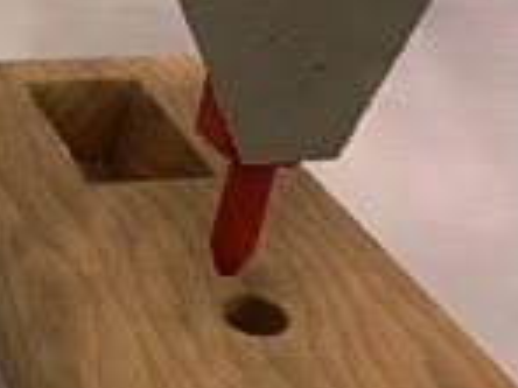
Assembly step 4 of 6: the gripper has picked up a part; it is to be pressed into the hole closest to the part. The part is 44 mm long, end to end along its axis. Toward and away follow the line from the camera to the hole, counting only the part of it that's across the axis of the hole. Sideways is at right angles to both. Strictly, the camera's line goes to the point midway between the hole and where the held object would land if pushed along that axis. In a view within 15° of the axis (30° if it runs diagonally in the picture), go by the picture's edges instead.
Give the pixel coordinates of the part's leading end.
(225, 273)

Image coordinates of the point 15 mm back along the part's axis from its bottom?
(248, 186)

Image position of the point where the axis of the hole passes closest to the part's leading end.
(259, 294)

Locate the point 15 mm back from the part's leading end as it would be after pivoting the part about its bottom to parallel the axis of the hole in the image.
(252, 191)

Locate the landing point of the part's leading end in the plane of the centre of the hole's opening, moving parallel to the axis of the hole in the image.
(219, 293)

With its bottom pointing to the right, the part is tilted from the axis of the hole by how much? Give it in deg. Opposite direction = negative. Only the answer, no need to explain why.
3

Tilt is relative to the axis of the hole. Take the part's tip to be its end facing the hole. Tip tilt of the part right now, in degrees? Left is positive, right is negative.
-3°

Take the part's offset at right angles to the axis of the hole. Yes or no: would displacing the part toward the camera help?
Yes

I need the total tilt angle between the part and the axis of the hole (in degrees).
5°
